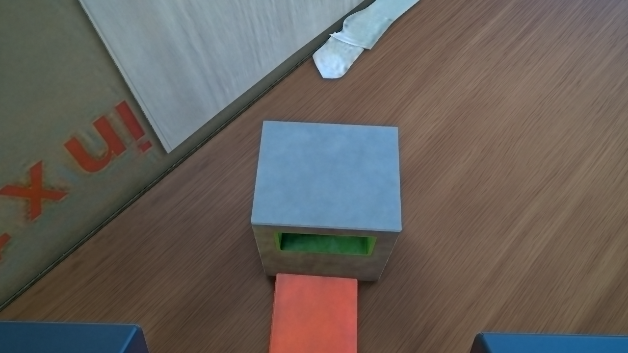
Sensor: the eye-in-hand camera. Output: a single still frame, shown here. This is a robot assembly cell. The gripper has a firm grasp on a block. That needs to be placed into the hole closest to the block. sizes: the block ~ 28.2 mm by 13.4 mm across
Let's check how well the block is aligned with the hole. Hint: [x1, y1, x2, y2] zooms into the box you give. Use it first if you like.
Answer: [180, 133, 400, 353]
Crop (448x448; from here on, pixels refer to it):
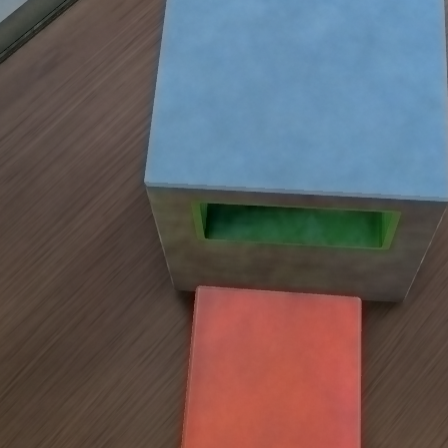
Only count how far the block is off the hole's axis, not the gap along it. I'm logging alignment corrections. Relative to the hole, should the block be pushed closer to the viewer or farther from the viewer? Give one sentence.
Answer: It should be pushed closer to the viewer.
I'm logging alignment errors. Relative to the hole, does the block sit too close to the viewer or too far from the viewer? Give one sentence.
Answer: It sits too far from the viewer.
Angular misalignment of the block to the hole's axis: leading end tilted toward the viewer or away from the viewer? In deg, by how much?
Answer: away, 1 degree
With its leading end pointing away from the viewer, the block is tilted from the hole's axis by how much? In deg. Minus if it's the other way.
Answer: 1
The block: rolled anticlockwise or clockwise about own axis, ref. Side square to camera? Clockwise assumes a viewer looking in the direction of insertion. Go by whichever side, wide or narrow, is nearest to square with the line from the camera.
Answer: clockwise
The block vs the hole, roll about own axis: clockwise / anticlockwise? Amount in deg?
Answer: clockwise, 4 degrees
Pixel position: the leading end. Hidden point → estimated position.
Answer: [276, 302]
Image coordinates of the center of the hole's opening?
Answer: [294, 226]
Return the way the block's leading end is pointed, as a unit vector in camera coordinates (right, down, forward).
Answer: [0.05, -0.87, 0.49]
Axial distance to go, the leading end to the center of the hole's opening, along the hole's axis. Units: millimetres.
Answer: 13.1 mm
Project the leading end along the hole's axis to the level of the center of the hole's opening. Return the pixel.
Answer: [279, 231]
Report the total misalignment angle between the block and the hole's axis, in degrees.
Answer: 1 degree
